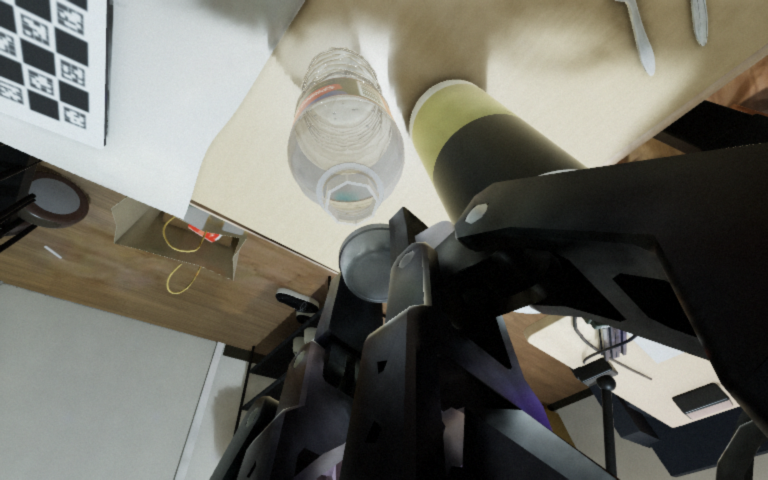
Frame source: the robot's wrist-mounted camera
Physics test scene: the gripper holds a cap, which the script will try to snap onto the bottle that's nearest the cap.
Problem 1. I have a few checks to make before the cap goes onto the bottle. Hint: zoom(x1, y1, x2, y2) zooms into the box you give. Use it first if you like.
zoom(270, 150, 440, 320)
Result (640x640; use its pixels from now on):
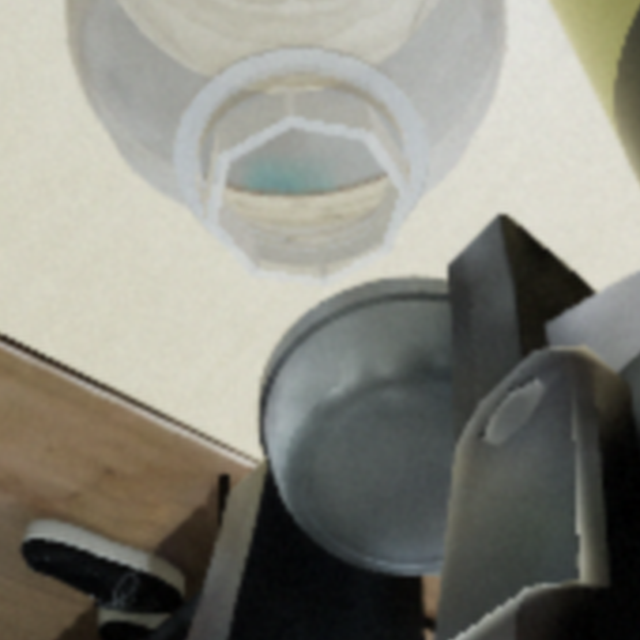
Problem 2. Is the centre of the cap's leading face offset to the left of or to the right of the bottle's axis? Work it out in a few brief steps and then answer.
Leading end at x=408, y=405, bottle at x=308, y=207
Gap along the axis ≈ 30.9 mm
Pushed straight on, it lands at x=378, y=228
Its miss has a component of 66.5 px to the right
Scale that way ≈ 8.39 px/mm
Offset = 66.5 / 8.39 = 7.9 mm
So: right
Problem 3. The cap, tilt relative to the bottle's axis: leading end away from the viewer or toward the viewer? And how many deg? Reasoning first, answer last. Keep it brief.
Leading end at x=408, y=405
10 mm back along its center line: x=418, y=465
If it were straight, that would be at x=420, y=479
The difference has a component of 12.7 px toward the viewer
At about 7.21 px/mm, that's 12.7 / 7.21 = 1.8 mm
Its rear end leans asin(1.8 / 10) = 10° that way, so its leading end points away from the viewer
So: 10 deg away
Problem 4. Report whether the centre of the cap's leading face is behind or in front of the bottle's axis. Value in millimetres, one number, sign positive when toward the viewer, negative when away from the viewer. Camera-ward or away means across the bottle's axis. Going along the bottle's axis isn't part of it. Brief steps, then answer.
Leading end at x=408, y=405, bottle at x=308, y=207
Gap along the axis ≈ 30.9 mm
Pushed straight on, it lands at x=378, y=228
Its miss has a component of 29.1 px away from the viewer
Scale that way ≈ 6.92 px/mm
Offset = 29.1 / 6.92 = 4.2 mm
So: -4.2
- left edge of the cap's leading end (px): x=259, y=425
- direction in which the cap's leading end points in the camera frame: [-0.11, -0.51, 0.85]
